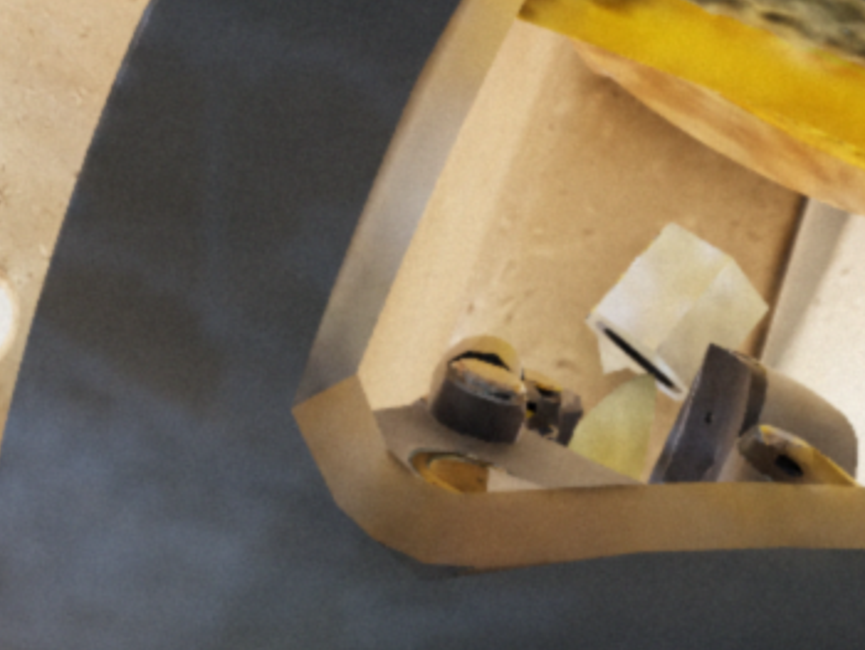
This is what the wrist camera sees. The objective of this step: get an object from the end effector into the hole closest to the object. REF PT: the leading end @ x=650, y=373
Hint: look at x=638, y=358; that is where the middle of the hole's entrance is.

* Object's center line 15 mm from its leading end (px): x=614, y=436
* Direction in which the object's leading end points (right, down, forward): [0.46, -0.83, 0.32]

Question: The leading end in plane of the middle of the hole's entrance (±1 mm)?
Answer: Yes
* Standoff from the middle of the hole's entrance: 0.4 mm
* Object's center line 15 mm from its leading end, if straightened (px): x=602, y=431
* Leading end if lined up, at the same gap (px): x=636, y=359
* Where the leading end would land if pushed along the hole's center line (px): x=652, y=371

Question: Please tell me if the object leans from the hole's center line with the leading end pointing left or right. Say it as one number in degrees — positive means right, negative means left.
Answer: -9

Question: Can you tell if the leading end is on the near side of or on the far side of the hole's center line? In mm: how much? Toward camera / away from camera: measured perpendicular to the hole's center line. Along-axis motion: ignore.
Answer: Unclear from this view: somewhere between 5.0 mm to the near side and 6.0 mm to the far side. A closer look or another angle would help.

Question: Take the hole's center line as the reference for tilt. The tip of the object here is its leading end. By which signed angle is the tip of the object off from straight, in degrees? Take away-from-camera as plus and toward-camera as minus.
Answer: +10°

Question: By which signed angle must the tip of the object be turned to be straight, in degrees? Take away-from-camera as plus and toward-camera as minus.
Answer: -10°
